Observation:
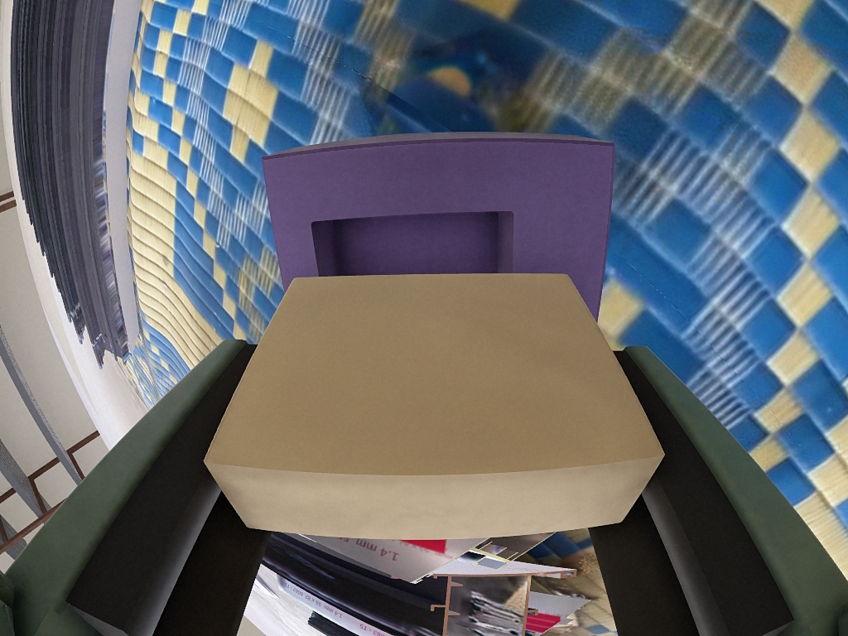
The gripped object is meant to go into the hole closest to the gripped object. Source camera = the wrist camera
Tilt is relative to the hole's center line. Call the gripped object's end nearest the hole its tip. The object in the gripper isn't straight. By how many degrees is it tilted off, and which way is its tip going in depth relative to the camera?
6°, tip toward the camera
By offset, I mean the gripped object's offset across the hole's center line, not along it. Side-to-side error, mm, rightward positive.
4 mm
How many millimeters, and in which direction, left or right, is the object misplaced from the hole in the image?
4 mm, right
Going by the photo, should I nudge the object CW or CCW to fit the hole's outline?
Nudge it 2° CCW.
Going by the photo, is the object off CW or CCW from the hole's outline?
It's off 2° CW.
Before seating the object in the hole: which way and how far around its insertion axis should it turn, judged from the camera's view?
counterclockwise 2°
